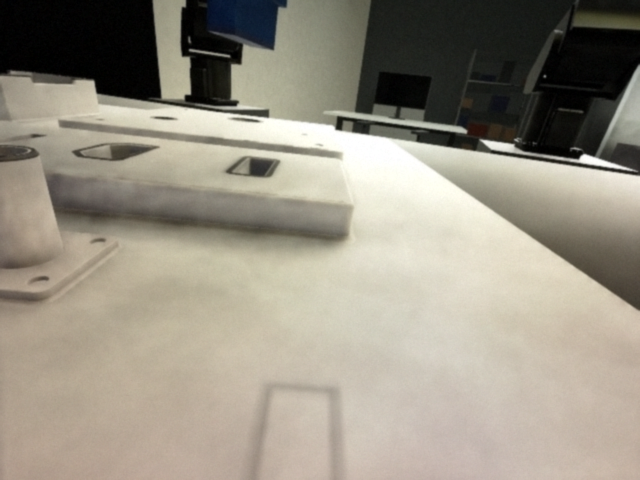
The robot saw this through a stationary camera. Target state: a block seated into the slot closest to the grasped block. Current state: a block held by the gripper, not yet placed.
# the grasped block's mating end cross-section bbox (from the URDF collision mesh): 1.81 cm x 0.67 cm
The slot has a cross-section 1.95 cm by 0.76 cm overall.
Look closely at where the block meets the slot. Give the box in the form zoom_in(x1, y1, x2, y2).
zoom_in(130, 0, 430, 300)
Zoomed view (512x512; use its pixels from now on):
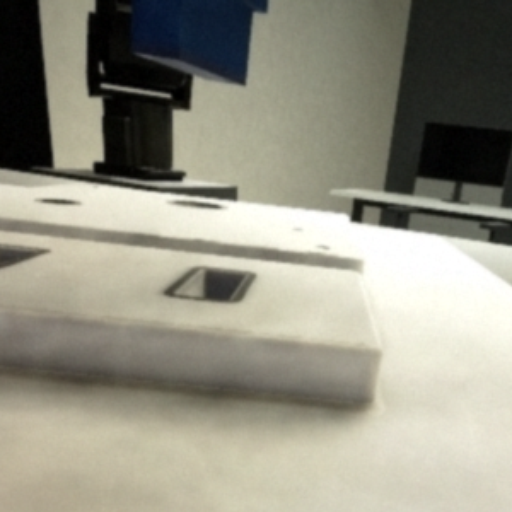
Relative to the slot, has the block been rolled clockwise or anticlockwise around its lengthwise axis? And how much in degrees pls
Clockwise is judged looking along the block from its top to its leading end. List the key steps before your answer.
Across its leading end, its midline runs from (172, 67) to (216, 74)
Matched to the slot, that would run from (169, 66) to (218, 76)
So it's rolled about 18° clockwise
=> clockwise, 18 degrees
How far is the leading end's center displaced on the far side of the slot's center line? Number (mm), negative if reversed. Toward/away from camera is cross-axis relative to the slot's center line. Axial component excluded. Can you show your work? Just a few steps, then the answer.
Leading end at (193, 71), slot at (214, 282)
Gap along the axis ≈ 28.4 mm
Pushed straight in, it lands at (192, 281)
Its miss has a component of 0.5 px nearer to the camera
Scale that way ≈ 1.42 px/mm
Offset = 0.5 / 1.42 = 0.4 mm
=> -0.4
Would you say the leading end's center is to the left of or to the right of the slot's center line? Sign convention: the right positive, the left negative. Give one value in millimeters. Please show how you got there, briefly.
Leading end at (193, 71), slot at (214, 282)
Gap along the axis ≈ 28.4 mm
Pushed straight in, it lands at (192, 281)
Its miss has a component of 22.4 px to the left
Scale that way ≈ 6.5 px/mm
Offset = 22.4 / 6.5 = 3.4 mm
=> -3.4
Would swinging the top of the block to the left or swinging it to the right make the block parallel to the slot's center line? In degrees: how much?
left, 4 degrees
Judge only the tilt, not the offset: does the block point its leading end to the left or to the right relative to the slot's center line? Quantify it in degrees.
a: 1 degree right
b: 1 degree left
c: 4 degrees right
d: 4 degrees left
d
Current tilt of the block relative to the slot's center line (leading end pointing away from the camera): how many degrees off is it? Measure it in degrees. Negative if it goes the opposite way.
1
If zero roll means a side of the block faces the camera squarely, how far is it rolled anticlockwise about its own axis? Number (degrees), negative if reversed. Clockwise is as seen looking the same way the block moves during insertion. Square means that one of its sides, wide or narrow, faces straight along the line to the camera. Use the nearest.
-31
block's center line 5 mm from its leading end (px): (196, 27)
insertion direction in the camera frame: [-0.11, 0.90, 0.42]
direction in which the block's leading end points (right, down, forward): [-0.17, 0.89, 0.42]
